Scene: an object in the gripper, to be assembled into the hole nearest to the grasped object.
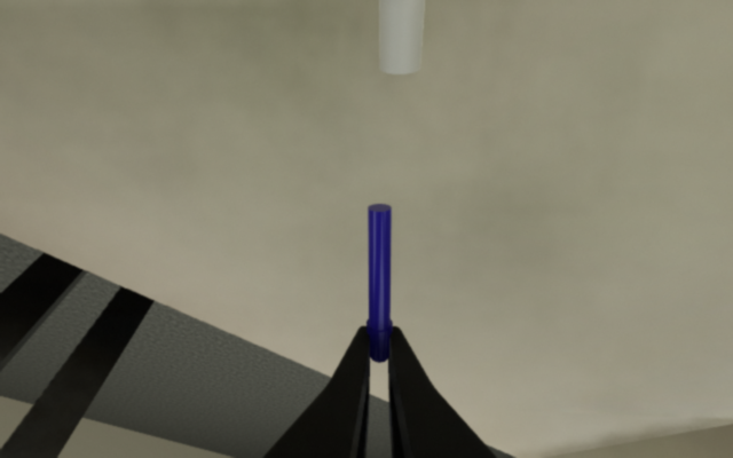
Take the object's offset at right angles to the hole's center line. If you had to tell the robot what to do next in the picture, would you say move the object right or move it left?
I'd say move it right.
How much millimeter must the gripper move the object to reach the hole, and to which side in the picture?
4 mm to the right
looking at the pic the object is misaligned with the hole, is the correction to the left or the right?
to the right
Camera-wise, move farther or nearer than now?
Farther
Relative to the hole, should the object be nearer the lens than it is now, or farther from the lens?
Farther
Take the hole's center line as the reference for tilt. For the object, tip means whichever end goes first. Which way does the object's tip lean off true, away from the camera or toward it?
Away
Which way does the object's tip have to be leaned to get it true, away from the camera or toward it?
Toward
